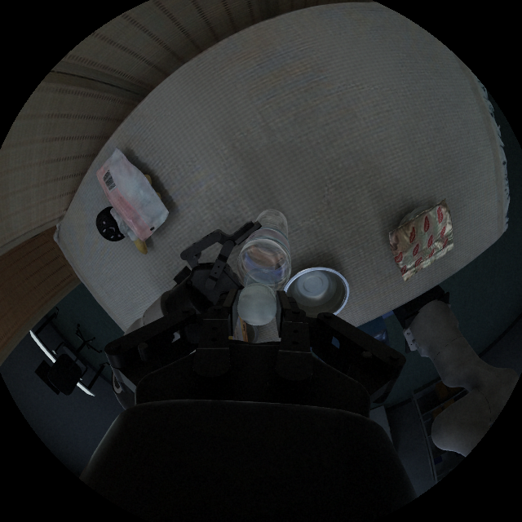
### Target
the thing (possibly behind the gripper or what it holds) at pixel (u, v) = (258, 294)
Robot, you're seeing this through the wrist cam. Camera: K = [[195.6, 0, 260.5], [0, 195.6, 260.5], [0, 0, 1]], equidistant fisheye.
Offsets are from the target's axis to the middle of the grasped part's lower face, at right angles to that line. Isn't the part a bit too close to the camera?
No

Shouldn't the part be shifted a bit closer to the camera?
Yes

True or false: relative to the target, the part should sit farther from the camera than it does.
False

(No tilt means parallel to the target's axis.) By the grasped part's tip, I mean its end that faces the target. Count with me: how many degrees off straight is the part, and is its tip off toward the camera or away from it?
10 degrees, away from the camera.

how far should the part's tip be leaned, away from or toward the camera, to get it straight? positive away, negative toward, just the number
-10°

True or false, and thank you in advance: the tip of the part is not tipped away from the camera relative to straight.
False
